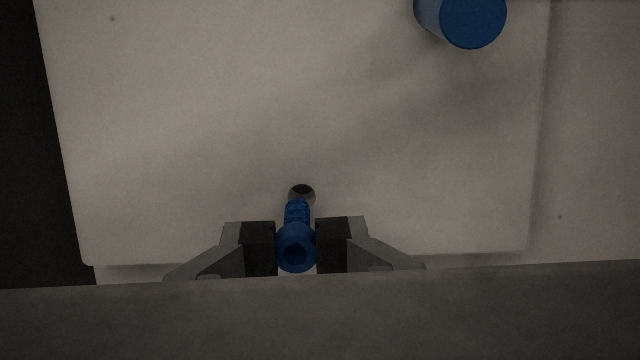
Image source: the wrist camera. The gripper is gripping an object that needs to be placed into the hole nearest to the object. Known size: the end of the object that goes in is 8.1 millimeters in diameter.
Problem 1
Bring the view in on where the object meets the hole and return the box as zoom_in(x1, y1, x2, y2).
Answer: zoom_in(250, 160, 370, 280)
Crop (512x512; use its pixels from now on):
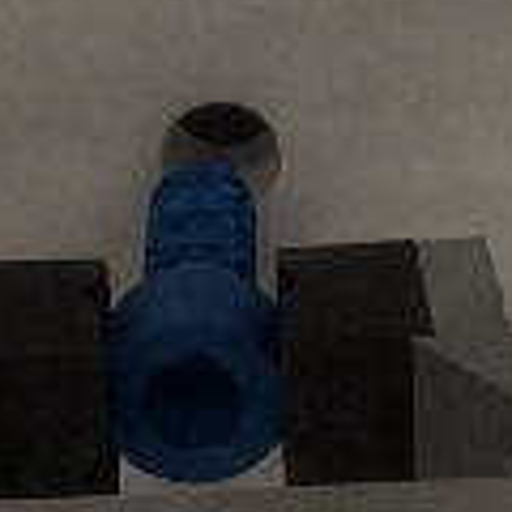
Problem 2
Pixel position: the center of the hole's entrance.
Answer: [220, 159]
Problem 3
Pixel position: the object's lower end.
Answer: [203, 210]
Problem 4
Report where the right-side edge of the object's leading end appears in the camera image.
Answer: [257, 212]
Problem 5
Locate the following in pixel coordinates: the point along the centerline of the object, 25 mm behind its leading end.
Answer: [195, 380]
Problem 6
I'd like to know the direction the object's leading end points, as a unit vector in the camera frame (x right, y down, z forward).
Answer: [-0.01, -0.41, 0.91]
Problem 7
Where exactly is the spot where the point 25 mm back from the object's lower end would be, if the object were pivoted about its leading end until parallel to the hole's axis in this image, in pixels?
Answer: [194, 356]
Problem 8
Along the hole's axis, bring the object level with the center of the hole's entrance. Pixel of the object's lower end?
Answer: [203, 196]
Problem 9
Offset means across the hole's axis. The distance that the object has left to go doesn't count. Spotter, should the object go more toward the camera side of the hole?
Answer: Yes
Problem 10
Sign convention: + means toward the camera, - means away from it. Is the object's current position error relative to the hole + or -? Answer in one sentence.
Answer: The error is -.
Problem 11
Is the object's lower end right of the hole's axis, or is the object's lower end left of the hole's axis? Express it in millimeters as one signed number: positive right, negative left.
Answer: -1.1
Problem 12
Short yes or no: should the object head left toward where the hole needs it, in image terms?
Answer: No
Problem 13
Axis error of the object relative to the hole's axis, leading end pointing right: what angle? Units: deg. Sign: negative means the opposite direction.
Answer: 0
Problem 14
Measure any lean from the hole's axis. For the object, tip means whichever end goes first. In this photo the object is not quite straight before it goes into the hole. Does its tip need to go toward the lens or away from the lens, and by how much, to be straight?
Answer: Away from the lens, 4°
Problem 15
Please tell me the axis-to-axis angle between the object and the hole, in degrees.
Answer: 4°
